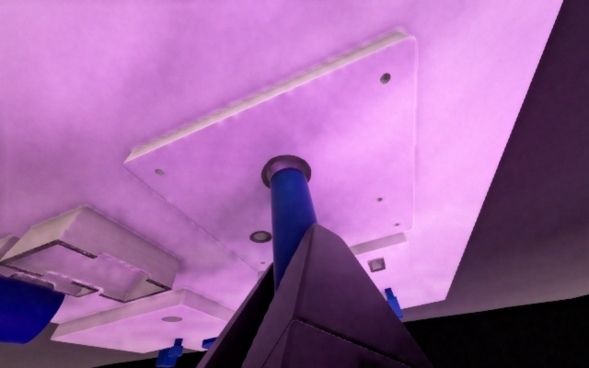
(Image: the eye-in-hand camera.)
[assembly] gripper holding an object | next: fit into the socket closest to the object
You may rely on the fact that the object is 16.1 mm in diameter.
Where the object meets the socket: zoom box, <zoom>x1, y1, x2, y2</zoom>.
<zoom>230, 130, 370, 270</zoom>
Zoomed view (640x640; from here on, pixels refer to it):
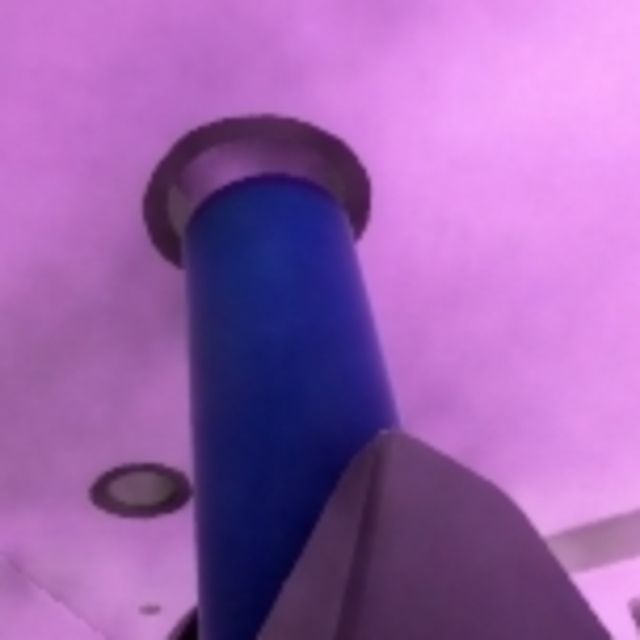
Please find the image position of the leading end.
[267, 240]
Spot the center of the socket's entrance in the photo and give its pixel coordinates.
[257, 209]
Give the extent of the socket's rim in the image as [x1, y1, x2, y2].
[167, 137, 345, 272]
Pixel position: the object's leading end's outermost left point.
[182, 250]
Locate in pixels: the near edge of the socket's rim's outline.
[249, 136]
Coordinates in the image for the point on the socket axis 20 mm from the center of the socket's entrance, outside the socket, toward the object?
[274, 370]
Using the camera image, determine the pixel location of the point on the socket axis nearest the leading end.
[259, 226]
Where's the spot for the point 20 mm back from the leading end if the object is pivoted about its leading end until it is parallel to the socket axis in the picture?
[285, 408]
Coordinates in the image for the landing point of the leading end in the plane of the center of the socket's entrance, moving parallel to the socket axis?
[265, 222]
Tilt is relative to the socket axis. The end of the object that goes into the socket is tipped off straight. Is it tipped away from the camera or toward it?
away
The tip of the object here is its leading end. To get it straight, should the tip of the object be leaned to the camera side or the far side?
Lean it 4° to the camera side.
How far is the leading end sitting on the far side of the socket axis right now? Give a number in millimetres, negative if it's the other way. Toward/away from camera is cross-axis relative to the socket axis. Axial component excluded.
1.9
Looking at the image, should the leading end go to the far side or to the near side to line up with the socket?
near side
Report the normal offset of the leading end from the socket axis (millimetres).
2.0
